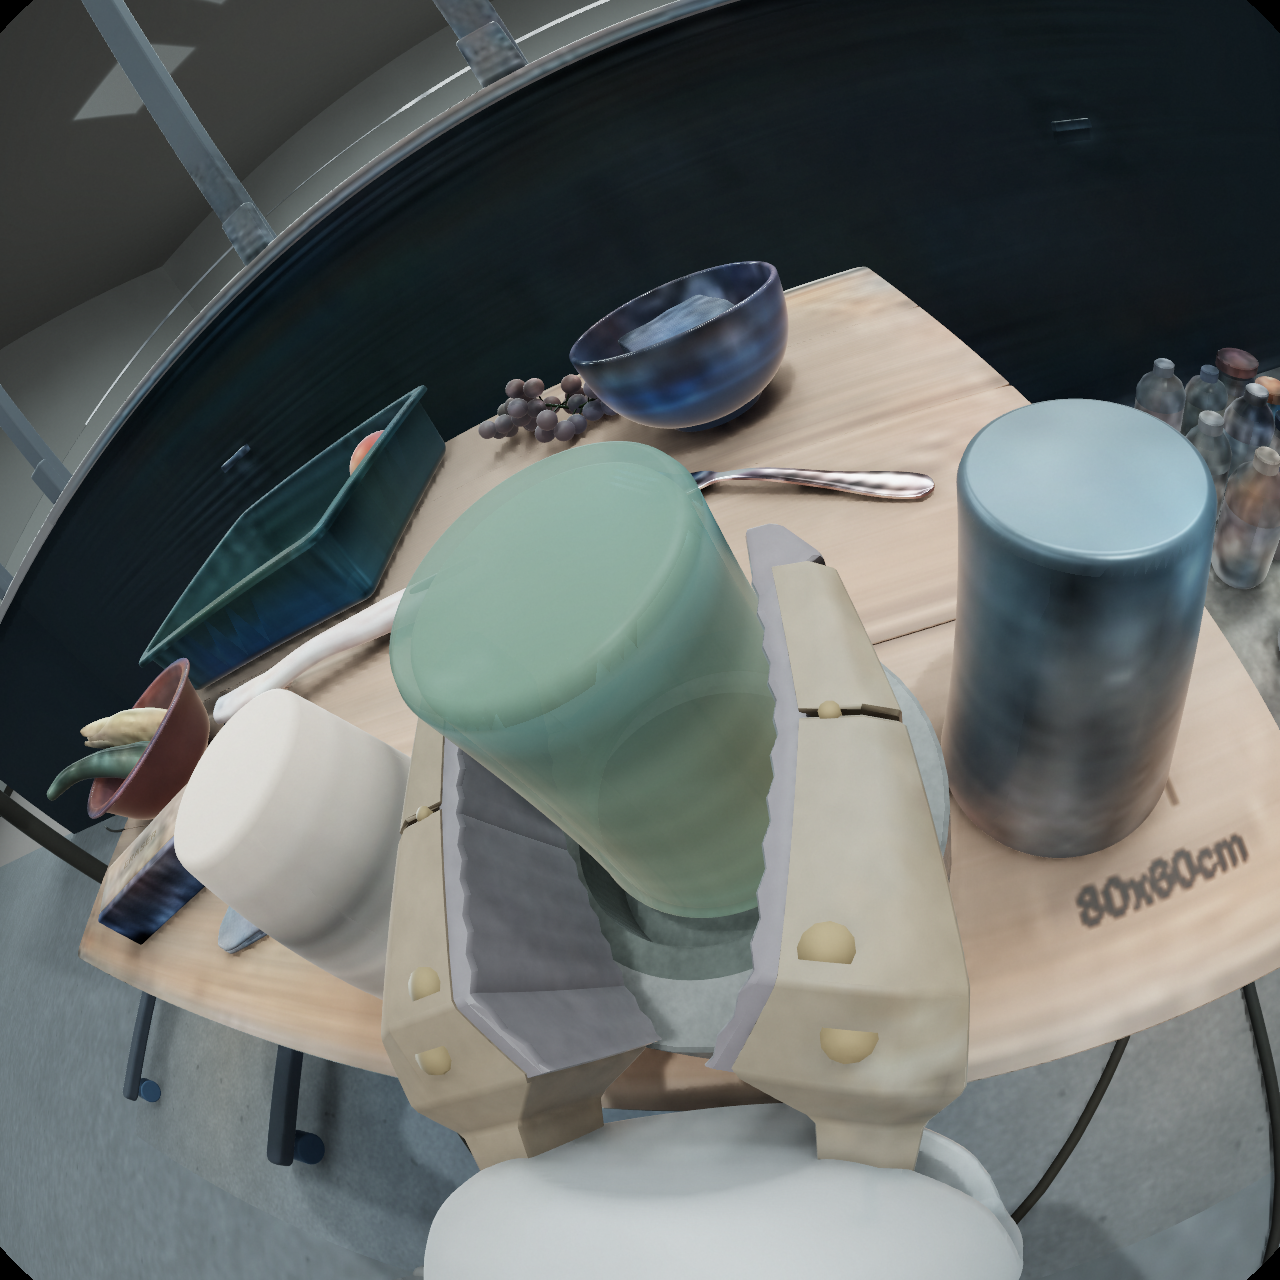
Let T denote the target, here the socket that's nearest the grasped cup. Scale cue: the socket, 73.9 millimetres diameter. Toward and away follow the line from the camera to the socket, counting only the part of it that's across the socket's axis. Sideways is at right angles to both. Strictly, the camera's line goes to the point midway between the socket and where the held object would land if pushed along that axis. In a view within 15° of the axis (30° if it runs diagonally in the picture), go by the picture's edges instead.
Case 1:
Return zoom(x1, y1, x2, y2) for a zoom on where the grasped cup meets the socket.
zoom(340, 440, 1070, 1170)
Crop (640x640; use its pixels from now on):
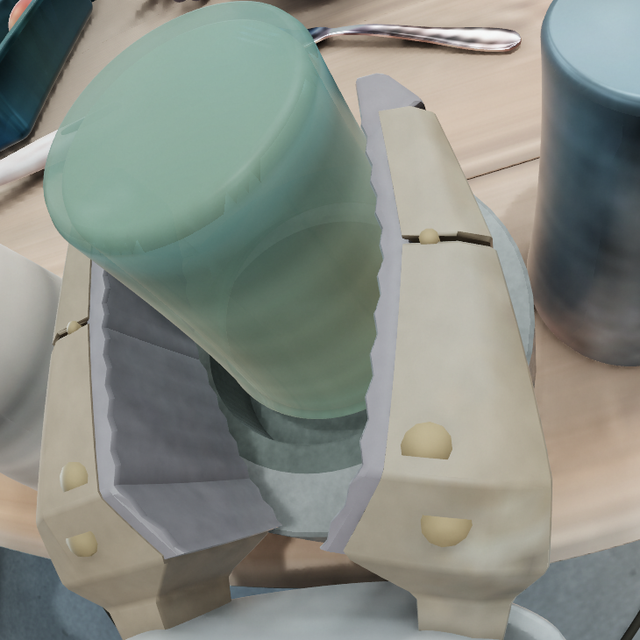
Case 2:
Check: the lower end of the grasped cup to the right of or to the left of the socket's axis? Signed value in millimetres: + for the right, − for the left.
6.4
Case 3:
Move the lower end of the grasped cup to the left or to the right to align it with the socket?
left
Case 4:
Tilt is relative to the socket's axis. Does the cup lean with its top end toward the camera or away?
toward
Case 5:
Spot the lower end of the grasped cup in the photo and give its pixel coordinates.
[327, 300]
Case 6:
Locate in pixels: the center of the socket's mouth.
[318, 323]
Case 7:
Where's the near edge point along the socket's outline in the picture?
[389, 414]
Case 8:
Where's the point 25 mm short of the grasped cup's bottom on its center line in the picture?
[294, 261]
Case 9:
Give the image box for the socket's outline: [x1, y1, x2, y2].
[210, 221, 441, 444]
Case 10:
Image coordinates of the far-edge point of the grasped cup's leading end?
[268, 228]
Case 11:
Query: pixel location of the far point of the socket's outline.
[263, 252]
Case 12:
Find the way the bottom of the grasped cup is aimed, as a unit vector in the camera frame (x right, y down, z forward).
[0.43, 0.57, 0.70]
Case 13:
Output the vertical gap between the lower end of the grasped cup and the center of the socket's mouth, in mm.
6.5
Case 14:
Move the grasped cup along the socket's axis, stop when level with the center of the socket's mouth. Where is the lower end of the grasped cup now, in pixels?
[335, 310]
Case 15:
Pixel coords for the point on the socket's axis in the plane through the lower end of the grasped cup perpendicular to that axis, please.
[309, 313]
